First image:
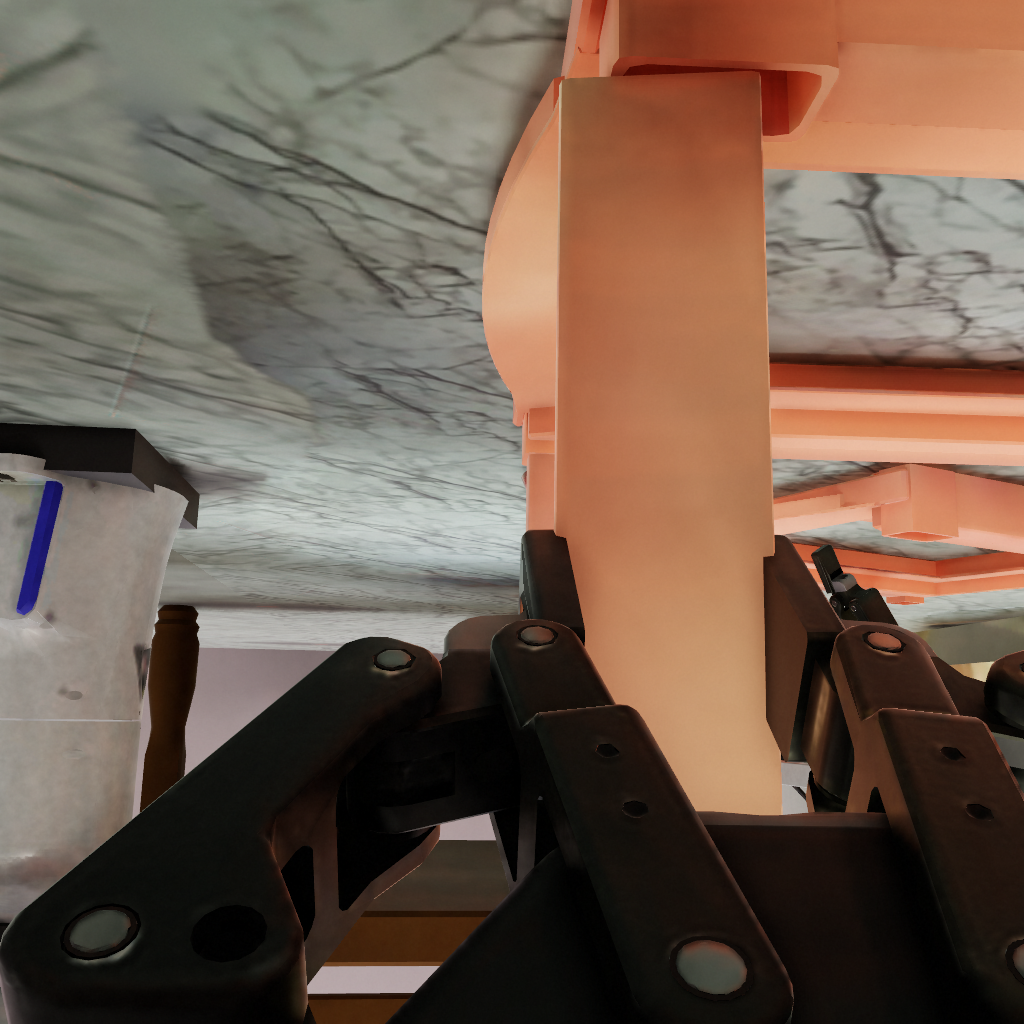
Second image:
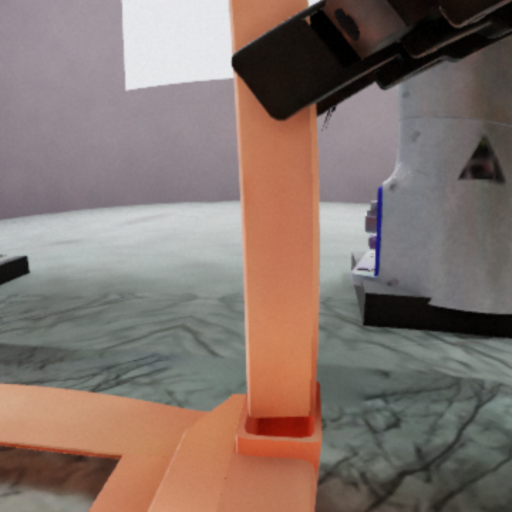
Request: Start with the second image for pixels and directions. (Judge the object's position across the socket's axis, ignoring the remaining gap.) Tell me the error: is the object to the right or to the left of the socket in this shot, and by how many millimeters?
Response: To the left, 1.6 millimeters

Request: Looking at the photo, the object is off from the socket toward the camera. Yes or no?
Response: No

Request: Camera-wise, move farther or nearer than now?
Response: Nearer

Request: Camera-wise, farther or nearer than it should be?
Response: Farther

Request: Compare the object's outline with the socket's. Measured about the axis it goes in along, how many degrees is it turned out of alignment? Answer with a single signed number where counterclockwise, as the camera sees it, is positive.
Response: +8 degrees

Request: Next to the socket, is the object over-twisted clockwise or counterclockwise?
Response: counterclockwise

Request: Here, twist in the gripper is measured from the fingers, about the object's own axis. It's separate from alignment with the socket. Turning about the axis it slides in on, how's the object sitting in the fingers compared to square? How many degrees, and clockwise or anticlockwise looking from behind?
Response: 8 degrees anticlockwise

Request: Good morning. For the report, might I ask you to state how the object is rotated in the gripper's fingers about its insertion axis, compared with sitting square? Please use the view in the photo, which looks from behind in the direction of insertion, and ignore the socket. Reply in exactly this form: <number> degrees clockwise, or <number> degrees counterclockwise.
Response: 8 degrees counterclockwise
